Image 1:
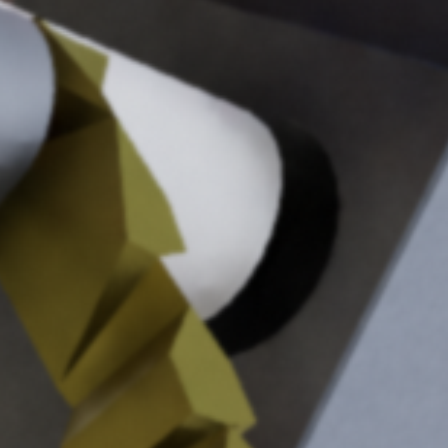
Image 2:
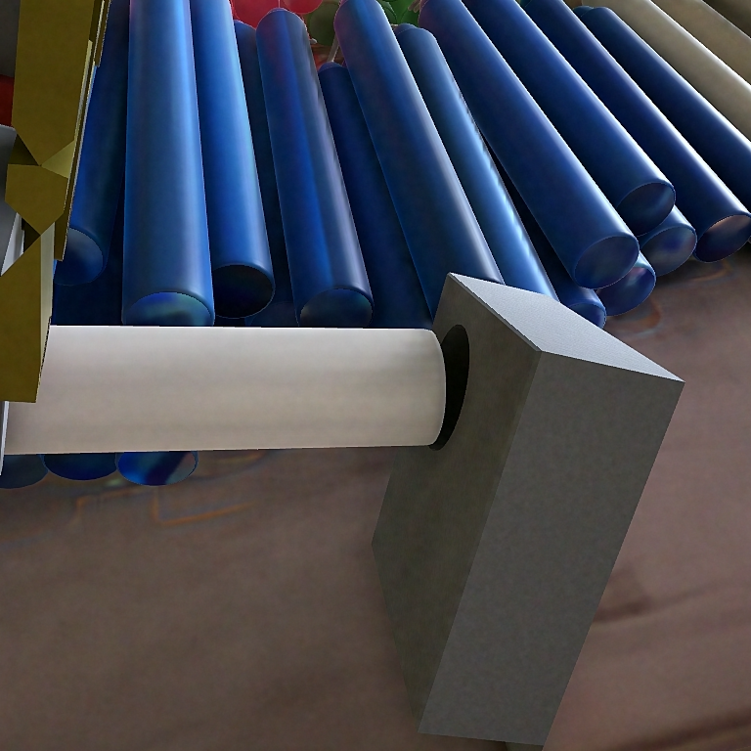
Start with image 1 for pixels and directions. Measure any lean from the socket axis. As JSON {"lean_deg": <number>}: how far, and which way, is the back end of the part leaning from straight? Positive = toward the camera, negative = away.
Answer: {"lean_deg": -11}

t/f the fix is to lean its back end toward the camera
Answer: true

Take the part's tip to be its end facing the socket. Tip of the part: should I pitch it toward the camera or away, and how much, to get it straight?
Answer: Away, 11°
